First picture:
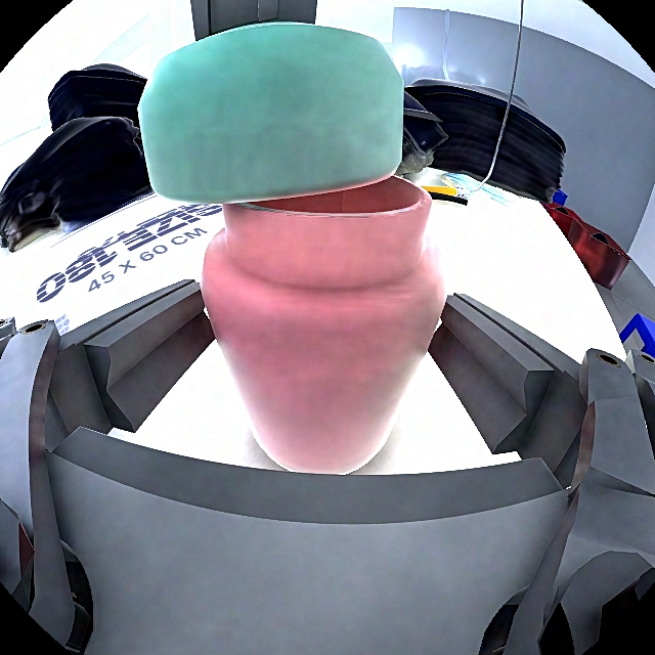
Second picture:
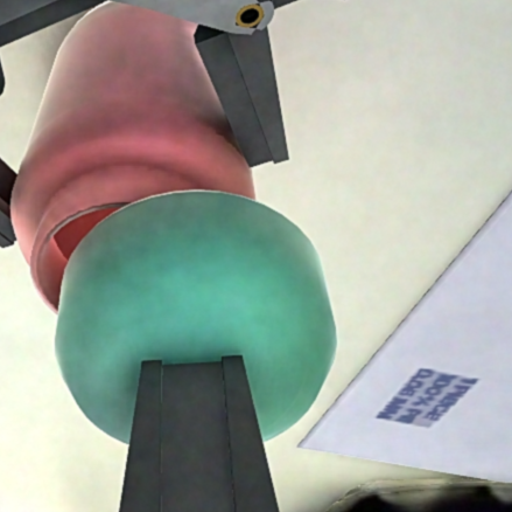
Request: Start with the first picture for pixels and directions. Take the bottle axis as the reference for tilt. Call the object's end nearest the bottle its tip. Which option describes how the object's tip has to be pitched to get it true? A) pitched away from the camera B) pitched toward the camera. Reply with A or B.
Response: B
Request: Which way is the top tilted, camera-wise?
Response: Toward the camera.
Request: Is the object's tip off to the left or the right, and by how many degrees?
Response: The right, 3°
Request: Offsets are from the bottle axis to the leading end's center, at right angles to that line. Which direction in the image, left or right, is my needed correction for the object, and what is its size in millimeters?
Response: Right, 14.9 mm
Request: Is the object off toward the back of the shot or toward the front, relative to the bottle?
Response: Toward the back
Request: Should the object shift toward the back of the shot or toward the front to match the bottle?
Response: Toward the front
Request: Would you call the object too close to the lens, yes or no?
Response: No
